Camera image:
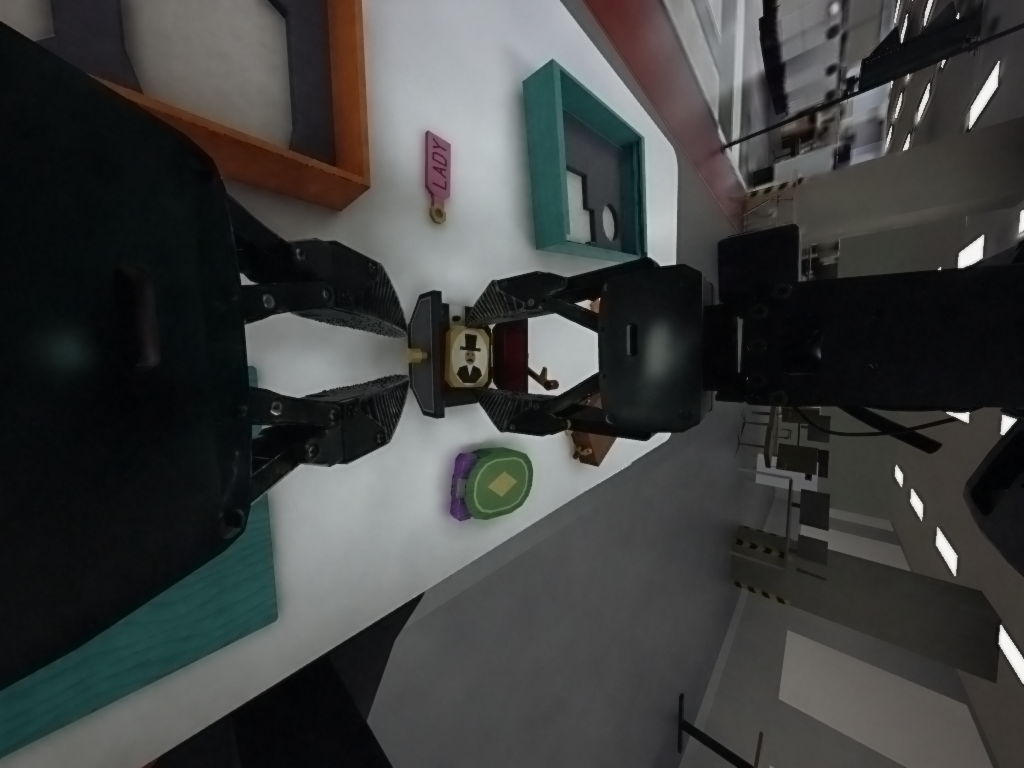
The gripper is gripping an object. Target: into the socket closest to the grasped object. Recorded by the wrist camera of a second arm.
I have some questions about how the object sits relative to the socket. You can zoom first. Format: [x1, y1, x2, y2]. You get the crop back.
[400, 290, 520, 410]
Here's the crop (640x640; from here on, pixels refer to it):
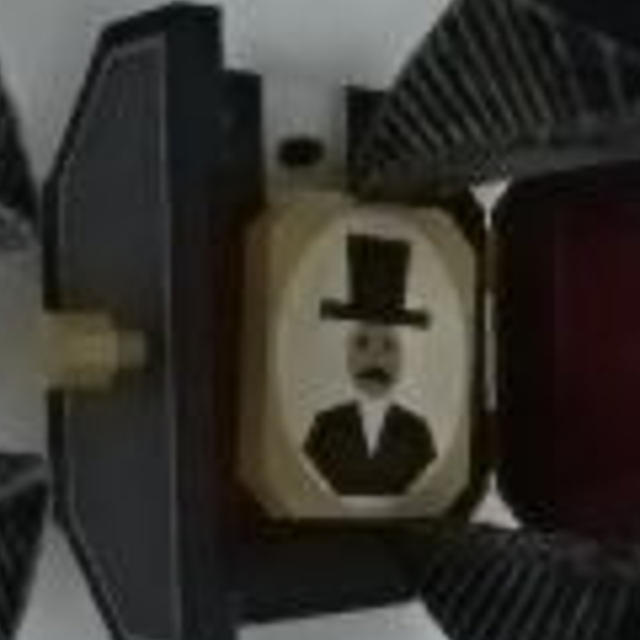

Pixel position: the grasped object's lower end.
(348, 361)

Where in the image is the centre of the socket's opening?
(313, 377)

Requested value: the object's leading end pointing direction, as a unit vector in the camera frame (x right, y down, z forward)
[-0.67, -0.03, 0.74]

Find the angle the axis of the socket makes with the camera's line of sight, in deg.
38°

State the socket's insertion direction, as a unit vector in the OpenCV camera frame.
[-0.73, -0.05, 0.68]

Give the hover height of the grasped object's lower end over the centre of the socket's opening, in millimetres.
8.2 mm

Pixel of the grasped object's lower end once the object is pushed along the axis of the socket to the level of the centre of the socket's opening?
(315, 361)

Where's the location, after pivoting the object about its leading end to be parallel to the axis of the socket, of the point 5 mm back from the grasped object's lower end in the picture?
(369, 361)

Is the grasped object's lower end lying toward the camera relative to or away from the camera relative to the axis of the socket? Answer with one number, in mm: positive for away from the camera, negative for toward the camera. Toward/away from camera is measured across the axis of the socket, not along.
+0.4

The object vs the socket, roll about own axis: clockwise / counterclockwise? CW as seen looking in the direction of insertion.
clockwise

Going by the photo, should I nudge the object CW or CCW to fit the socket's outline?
Nudge it 5° CCW.

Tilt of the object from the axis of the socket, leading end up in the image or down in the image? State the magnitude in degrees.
down, 1°

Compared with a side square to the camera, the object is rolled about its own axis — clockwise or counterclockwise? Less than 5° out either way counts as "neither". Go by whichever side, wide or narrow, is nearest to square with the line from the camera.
clockwise

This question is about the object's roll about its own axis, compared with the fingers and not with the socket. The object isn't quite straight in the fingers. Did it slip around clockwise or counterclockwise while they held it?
It slipped around clockwise, 6 degrees.

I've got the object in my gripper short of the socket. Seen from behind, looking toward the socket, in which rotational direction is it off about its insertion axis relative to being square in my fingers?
Clockwise

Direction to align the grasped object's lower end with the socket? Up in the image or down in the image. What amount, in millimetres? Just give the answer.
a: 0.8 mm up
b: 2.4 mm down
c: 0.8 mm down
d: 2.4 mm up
b

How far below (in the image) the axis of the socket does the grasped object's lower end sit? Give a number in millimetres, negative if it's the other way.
-2.4
